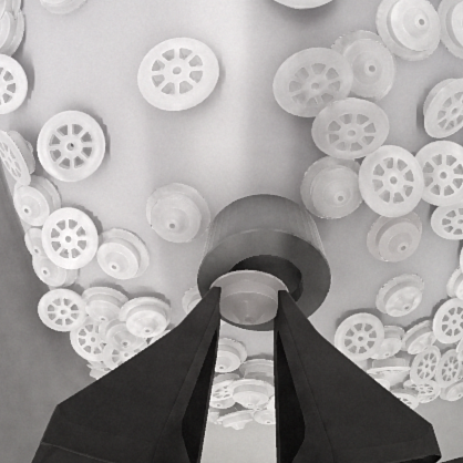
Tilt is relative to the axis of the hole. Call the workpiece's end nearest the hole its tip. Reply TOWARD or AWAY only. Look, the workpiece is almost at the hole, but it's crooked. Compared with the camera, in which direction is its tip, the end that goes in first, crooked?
TOWARD
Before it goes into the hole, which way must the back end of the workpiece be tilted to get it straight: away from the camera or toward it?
The back end must be tilted 12° toward the camera.
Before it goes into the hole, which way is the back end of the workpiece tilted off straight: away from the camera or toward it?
The back end is tilted 12° away from the camera.
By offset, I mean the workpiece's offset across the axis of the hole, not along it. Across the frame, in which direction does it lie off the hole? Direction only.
left
